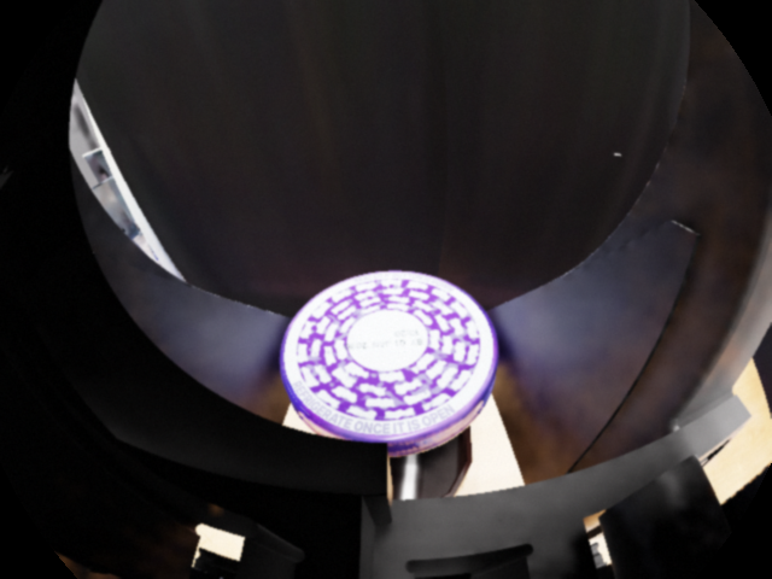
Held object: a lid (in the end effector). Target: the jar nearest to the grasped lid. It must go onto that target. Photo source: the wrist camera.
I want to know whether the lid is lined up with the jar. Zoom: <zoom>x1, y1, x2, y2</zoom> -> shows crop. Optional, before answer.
<zoom>160, 159, 580, 579</zoom>
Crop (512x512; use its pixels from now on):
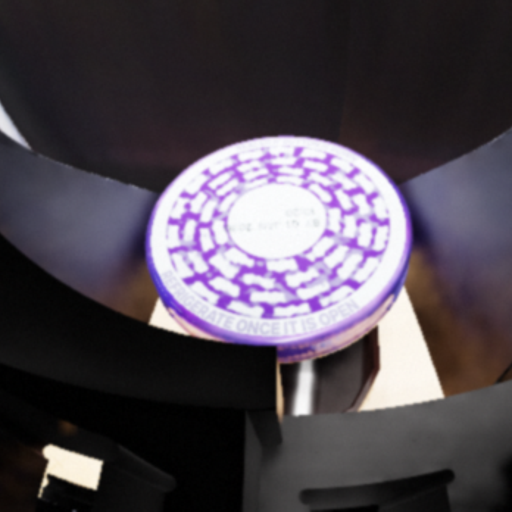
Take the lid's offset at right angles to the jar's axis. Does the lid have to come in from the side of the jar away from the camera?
Yes
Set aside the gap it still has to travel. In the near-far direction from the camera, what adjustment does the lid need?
Move it nearer the camera.
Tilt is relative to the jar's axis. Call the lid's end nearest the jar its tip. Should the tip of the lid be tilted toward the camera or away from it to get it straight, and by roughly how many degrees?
Away from the camera, 9.7°
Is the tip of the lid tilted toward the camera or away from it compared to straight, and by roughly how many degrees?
Toward the camera, 9.7°
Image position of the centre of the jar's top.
[290, 349]
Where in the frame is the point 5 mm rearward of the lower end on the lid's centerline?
[277, 226]
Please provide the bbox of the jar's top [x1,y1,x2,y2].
[199, 267, 381, 437]
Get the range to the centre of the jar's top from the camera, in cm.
12.0 cm
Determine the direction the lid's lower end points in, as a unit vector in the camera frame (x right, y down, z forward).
[0.07, 0.77, 0.63]
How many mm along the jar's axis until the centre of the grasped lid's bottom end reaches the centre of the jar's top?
Hard to tell when looking along the axis: probably 28 to 41 mm. A side view would settle it.
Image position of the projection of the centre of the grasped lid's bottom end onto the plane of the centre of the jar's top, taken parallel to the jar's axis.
[283, 288]
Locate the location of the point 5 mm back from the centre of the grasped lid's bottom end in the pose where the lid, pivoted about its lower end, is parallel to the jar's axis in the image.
[277, 228]
